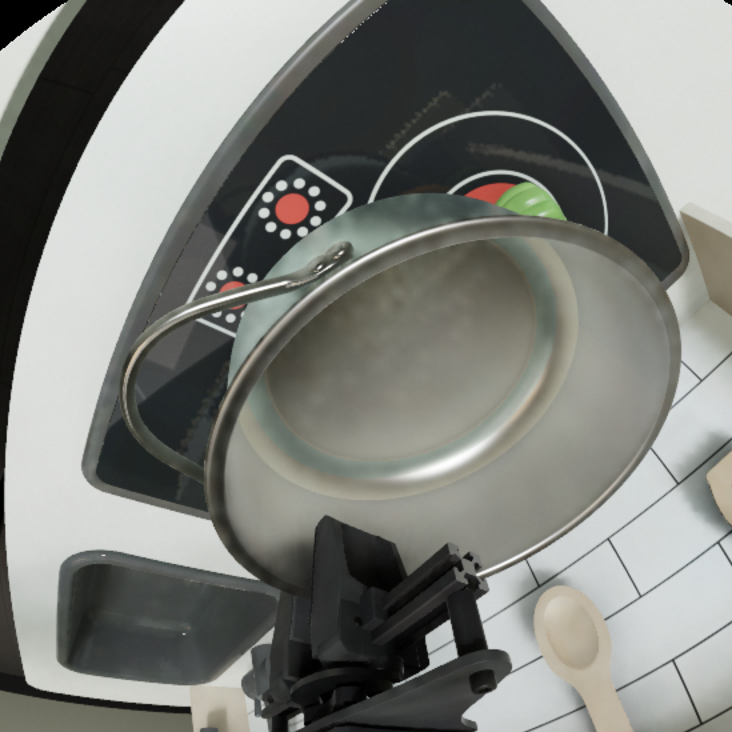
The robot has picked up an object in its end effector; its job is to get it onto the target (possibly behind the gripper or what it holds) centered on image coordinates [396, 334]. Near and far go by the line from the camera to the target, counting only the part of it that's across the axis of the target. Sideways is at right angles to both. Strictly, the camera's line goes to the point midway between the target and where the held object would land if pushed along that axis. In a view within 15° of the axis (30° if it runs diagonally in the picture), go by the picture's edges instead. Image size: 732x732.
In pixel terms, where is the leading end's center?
[410, 359]
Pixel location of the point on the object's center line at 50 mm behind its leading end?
[476, 474]
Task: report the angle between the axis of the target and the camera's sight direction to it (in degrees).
32°
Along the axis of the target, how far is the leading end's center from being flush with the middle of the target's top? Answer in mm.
39.0 mm
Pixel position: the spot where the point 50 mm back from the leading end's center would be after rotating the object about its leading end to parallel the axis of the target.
[472, 472]
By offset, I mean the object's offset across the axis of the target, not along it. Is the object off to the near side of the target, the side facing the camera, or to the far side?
near
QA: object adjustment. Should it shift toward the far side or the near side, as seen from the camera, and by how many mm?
Far side, 14.0 mm
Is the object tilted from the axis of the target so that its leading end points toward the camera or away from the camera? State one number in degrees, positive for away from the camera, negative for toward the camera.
-2
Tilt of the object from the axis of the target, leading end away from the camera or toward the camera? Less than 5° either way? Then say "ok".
ok
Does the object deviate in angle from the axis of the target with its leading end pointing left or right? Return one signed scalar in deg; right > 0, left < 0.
-1
